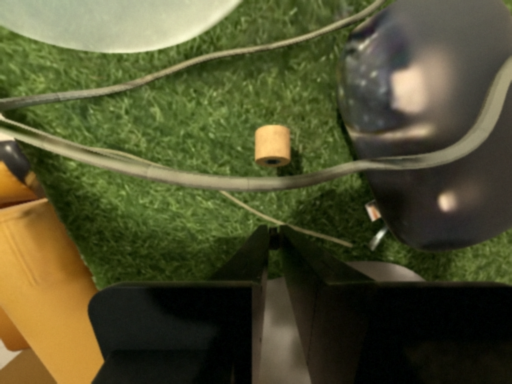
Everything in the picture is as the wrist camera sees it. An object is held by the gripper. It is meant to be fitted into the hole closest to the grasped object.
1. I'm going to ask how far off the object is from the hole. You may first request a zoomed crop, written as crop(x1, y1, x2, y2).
crop(200, 120, 350, 270)
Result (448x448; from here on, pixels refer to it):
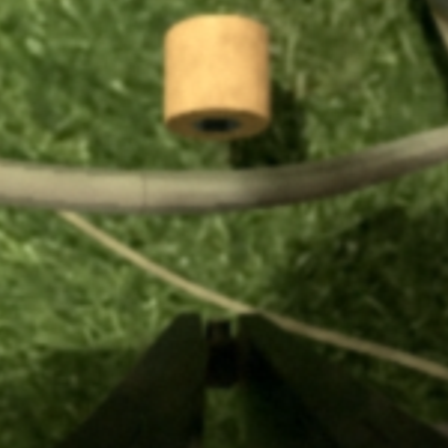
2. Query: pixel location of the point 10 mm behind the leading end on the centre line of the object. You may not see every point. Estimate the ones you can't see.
[217, 373]
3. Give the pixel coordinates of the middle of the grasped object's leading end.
[218, 319]
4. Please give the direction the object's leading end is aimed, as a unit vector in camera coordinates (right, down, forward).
[0.01, -0.99, -0.12]
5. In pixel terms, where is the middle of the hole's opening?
[216, 125]
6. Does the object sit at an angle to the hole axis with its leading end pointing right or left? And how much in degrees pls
1° right
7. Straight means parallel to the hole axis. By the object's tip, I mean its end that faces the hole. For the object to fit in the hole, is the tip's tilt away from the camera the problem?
No
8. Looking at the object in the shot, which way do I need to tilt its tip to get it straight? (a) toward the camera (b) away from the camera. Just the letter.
b
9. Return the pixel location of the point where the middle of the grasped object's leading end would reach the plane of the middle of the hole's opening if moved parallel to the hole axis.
[218, 132]
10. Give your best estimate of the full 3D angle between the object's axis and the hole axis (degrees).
15
